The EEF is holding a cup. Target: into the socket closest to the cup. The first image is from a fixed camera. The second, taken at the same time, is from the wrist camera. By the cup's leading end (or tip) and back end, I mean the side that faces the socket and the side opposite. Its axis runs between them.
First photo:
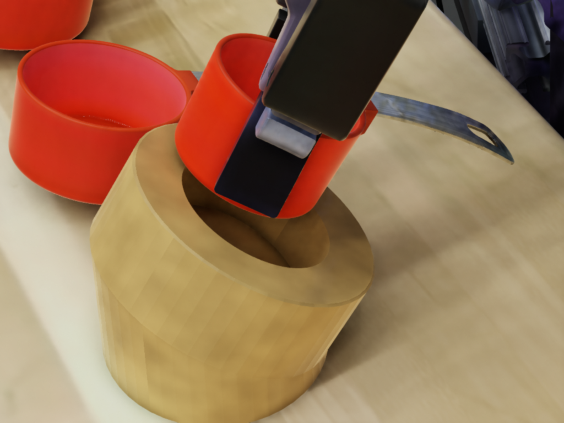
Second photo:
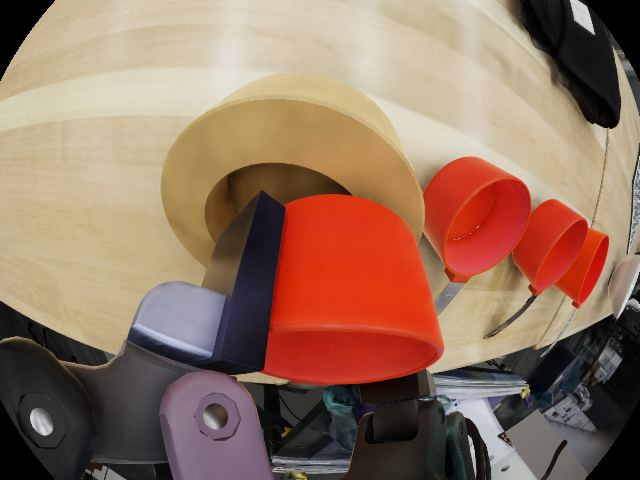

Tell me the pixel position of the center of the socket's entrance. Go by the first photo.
[256, 210]

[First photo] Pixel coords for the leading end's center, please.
[242, 171]

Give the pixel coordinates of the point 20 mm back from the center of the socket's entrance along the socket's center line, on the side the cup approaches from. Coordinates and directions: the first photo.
[286, 163]

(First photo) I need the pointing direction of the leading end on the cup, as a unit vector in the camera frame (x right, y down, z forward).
[-0.45, 0.76, 0.47]

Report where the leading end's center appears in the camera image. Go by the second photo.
[334, 254]

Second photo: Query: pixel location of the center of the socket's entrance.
[283, 236]

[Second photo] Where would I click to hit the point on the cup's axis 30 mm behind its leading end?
[331, 347]

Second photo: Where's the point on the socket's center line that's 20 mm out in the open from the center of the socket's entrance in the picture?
[270, 291]

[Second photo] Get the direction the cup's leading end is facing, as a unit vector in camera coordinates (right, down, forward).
[0.05, -0.74, 0.67]

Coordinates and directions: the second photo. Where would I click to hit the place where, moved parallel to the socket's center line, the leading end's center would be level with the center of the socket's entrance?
[334, 249]

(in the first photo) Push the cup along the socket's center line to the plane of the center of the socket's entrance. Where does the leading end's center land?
[239, 176]

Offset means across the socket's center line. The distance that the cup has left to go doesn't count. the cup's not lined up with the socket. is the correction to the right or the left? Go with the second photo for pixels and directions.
to the left

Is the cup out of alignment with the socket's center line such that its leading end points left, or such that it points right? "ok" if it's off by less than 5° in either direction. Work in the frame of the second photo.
ok

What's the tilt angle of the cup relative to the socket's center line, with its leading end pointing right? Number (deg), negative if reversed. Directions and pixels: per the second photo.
-1

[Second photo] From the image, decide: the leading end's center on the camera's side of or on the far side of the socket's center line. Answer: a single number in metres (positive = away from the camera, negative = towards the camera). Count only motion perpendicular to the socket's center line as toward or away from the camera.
+0.0025

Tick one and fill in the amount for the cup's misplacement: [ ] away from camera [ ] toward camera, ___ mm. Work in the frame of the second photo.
Away from camera, 2.5 mm

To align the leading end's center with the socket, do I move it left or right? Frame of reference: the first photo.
right

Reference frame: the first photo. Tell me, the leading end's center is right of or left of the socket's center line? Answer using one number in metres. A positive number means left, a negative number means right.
+0.0104
